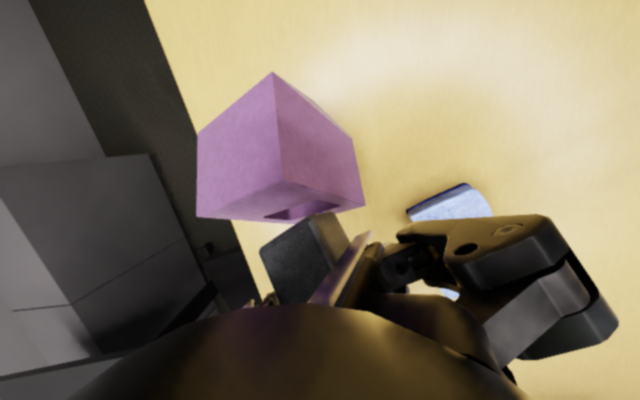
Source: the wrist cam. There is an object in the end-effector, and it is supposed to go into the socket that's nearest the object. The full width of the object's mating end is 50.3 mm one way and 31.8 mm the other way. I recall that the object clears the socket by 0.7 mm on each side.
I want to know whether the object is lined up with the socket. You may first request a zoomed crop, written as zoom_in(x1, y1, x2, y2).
zoom_in(180, 120, 380, 320)
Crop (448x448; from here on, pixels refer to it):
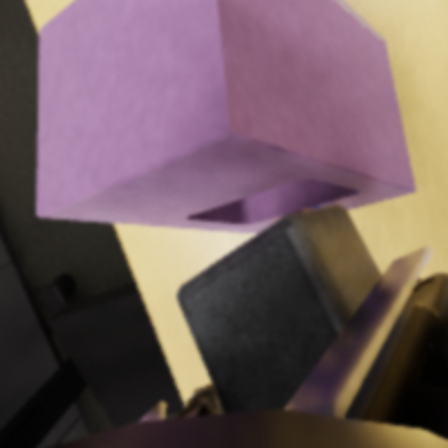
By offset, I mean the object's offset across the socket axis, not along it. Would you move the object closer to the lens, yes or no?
No
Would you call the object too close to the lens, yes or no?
Yes
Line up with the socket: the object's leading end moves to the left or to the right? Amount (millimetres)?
6 mm right
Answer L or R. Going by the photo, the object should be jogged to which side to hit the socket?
R
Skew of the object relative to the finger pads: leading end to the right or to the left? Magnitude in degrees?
3.3° right
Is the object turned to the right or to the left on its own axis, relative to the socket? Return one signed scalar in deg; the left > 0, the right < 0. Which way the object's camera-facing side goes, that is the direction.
-0.3
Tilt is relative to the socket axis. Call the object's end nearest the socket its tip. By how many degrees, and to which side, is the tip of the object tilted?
19.2° to the left
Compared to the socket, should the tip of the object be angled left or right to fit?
Right.
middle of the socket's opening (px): (272, 205)
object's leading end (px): (257, 243)
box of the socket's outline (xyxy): [180, 177, 364, 225]
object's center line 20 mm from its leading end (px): (287, 305)
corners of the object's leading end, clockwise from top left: (171, 287), (288, 210), (341, 200), (235, 266)
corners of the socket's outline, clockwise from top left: (180, 218), (307, 177), (364, 192), (248, 225)
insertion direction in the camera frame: [-0.14, -0.95, 0.27]
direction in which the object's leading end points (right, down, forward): [-0.46, -0.86, 0.21]
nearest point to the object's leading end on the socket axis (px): (277, 246)
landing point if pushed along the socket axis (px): (252, 198)
